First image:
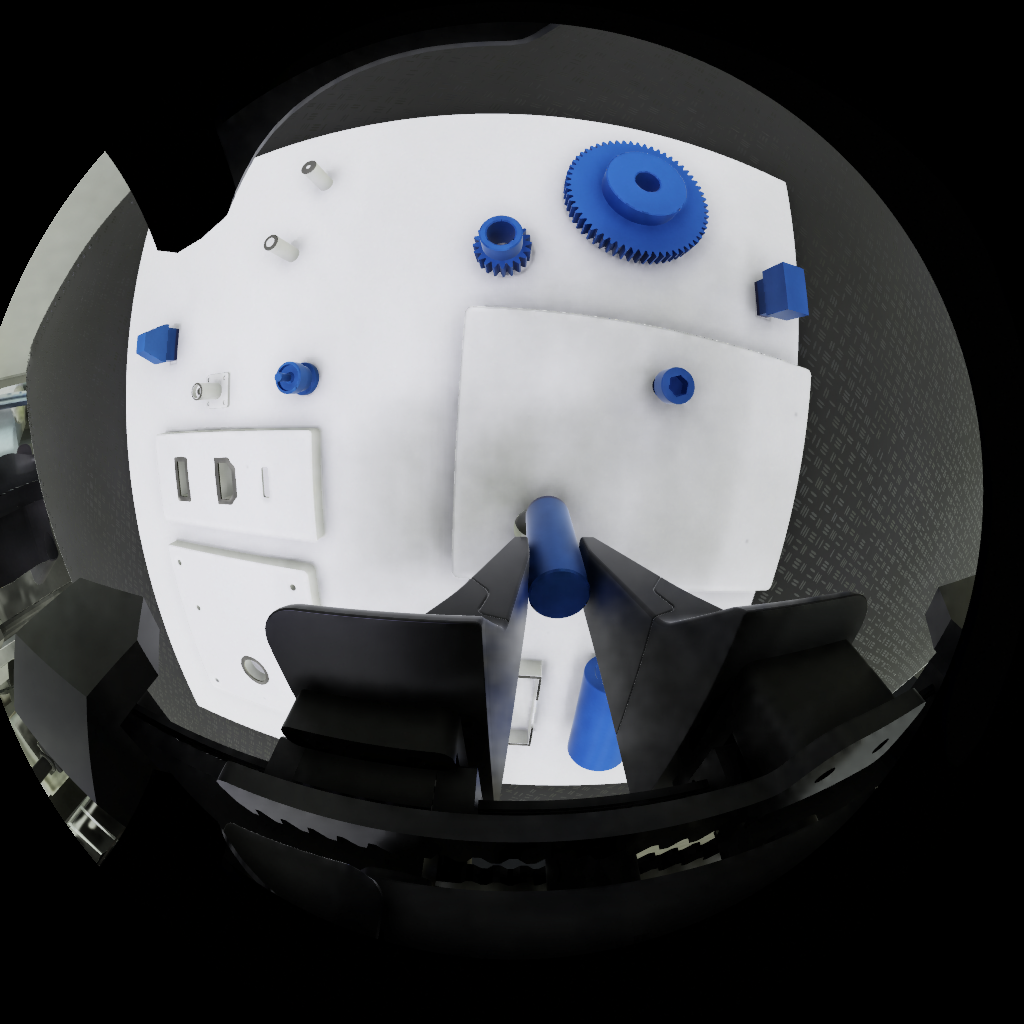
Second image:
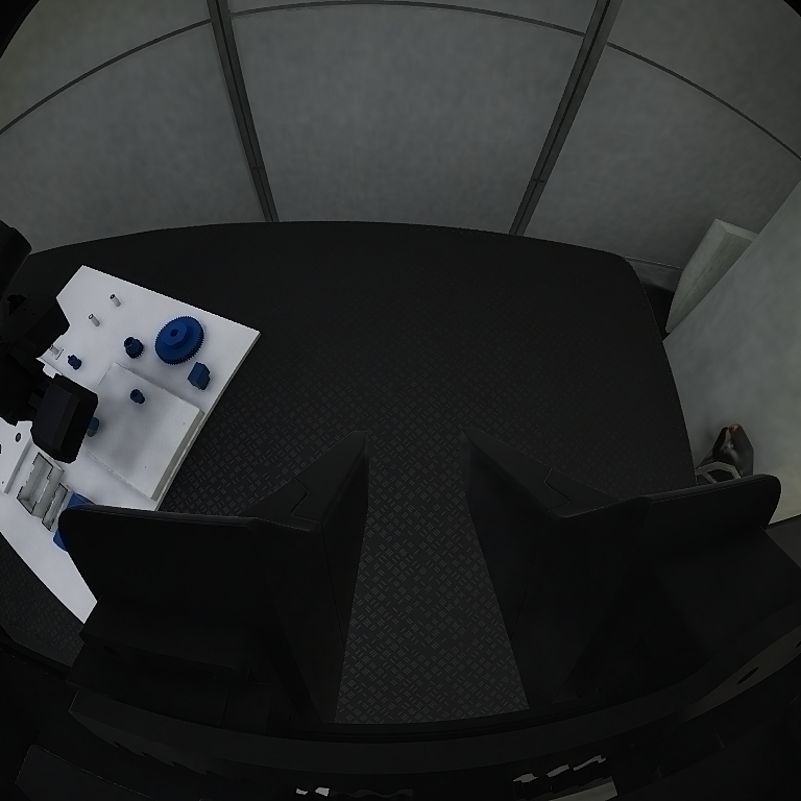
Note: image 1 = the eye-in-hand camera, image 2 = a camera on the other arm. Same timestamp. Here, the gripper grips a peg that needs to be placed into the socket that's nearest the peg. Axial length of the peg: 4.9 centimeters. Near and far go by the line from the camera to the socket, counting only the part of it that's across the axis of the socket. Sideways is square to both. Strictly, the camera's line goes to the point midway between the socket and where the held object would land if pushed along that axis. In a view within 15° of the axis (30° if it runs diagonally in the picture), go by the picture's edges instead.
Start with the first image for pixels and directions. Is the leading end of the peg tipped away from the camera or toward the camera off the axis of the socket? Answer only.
toward

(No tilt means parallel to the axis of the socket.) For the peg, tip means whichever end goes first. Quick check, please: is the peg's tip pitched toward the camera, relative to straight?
Yes

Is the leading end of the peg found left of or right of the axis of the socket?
right

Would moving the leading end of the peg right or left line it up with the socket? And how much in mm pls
left, 5 mm

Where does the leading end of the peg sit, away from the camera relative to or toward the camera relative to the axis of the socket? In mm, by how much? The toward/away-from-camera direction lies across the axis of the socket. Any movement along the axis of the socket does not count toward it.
toward, 6 mm

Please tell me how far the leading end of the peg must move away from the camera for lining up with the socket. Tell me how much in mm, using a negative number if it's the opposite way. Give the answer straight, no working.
6
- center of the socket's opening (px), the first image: (535, 528)
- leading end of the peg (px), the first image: (547, 515)
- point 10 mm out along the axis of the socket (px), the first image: (536, 537)
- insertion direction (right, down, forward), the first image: [0.02, -0.27, 0.96]
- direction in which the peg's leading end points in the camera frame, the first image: [0.02, -0.41, 0.91]
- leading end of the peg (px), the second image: (94, 424)
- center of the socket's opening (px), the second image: (92, 429)
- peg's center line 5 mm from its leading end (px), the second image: (91, 423)
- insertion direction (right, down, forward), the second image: [-0.05, 0.42, 0.91]
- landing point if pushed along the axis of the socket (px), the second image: (96, 425)
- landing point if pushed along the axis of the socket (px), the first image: (546, 512)

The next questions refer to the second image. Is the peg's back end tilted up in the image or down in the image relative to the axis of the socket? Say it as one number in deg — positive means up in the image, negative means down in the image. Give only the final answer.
-8

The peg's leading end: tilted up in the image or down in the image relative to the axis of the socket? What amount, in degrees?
up, 8°
